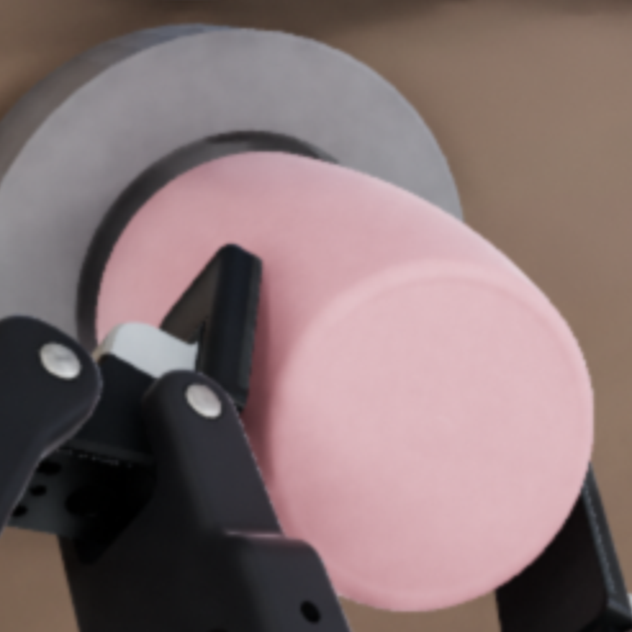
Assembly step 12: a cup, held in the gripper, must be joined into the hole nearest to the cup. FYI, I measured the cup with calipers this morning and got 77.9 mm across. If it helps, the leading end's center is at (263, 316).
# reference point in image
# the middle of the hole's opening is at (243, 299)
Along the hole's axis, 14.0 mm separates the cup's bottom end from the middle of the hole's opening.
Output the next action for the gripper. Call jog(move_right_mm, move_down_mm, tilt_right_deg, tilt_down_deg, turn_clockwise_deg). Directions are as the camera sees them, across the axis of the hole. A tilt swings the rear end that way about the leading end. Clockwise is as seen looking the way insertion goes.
jog(0.7, -0.6, 9, 7, 0)
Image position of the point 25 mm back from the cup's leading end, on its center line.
(291, 336)
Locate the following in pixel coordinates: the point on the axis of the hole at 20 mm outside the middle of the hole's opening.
(276, 320)
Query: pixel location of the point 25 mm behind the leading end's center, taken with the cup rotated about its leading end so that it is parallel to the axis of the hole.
(308, 347)
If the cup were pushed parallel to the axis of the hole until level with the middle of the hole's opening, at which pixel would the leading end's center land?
(241, 301)
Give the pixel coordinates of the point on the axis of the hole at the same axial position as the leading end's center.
(265, 314)
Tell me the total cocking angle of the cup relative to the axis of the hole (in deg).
11
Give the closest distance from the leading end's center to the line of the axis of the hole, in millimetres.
0.9
